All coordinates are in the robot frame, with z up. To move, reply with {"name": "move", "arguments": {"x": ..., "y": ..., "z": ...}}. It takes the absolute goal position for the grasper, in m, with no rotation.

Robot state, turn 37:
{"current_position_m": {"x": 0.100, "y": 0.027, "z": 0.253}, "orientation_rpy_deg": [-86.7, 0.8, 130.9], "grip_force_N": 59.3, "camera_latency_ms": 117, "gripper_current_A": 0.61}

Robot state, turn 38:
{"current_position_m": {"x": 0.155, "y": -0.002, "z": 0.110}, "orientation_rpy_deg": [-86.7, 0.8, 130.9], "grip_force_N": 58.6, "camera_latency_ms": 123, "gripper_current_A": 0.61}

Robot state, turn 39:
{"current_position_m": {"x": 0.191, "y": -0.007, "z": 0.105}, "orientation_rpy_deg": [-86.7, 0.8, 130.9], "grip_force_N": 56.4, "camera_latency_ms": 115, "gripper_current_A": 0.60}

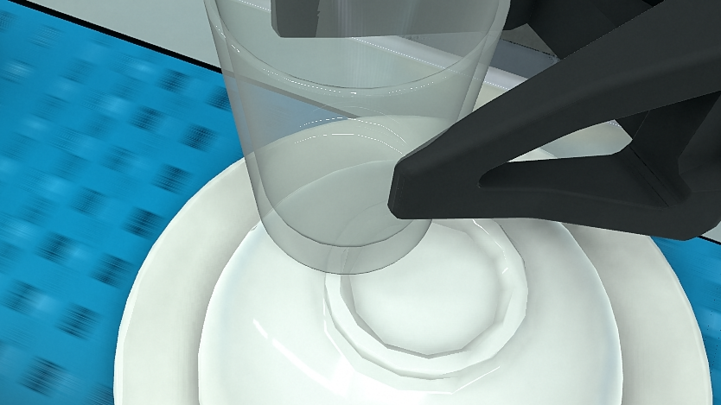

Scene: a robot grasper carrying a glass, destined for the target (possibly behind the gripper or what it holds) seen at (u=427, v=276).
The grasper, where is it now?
{"x": 0.191, "y": -0.007, "z": 0.105}

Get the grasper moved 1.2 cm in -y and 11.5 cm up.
{"name": "move", "arguments": {"x": 0.191, "y": -0.019, "z": 0.220}}

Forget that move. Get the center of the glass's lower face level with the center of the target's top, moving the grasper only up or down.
{"name": "move", "arguments": {"x": 0.191, "y": -0.007, "z": 0.102}}
